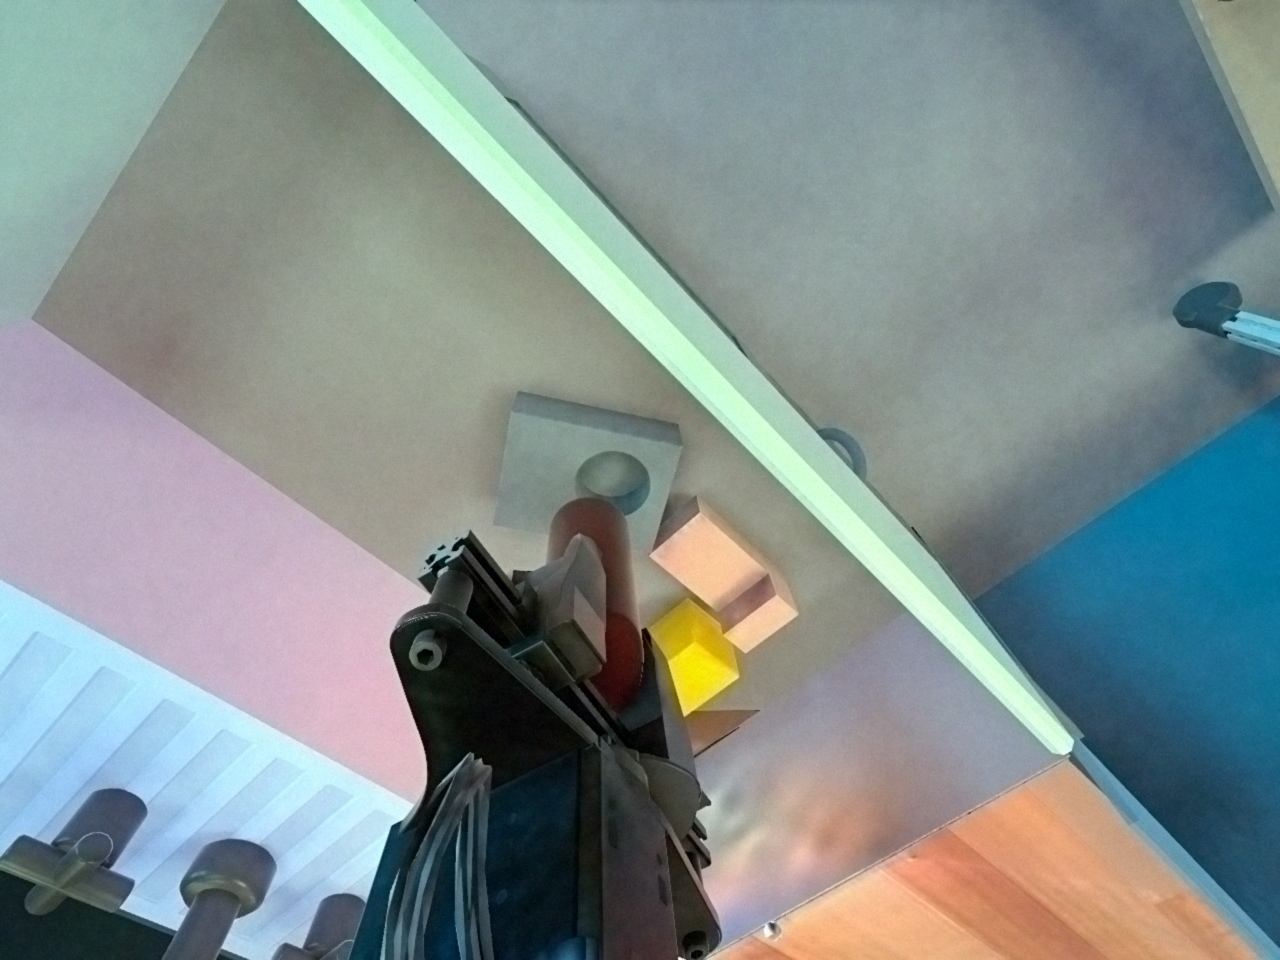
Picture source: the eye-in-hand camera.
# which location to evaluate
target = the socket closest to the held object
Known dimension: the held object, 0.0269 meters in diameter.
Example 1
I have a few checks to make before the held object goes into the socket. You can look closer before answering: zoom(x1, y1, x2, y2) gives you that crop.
zoom(500, 420, 700, 620)
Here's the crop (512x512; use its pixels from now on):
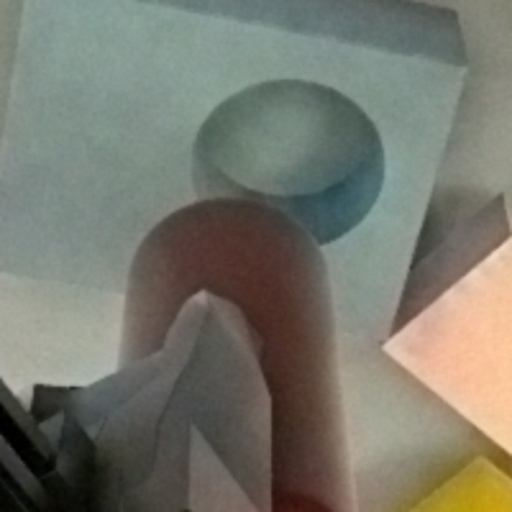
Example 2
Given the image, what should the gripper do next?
Tilt the held object's rear end 4° away from the camera, pivoting on its leading end. Shift the held object 8 mm right and 4 mm towards the camera. Then guide it straight in.
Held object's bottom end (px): (229, 286)
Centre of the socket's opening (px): (288, 167)
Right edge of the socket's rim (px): (385, 169)
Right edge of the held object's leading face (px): (330, 287)
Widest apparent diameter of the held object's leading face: 203 px
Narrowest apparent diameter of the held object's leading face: 179 px
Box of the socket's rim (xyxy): [190, 79, 385, 250]
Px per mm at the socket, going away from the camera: 6.1
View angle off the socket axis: 28°
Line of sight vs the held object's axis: 28°
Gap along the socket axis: 26 mm
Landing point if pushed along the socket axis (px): (234, 190)
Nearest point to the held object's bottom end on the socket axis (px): (288, 261)
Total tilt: 5°
